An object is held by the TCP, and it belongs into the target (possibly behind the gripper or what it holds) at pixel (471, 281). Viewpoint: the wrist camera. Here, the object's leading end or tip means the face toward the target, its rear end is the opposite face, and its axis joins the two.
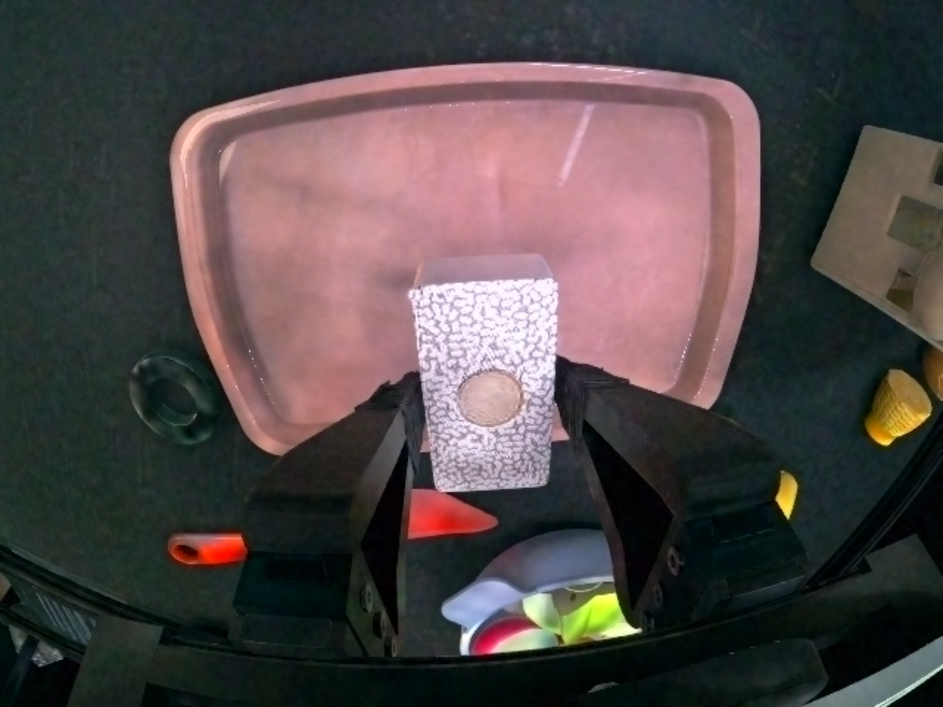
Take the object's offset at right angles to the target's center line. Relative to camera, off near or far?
Far
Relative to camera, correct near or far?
Near
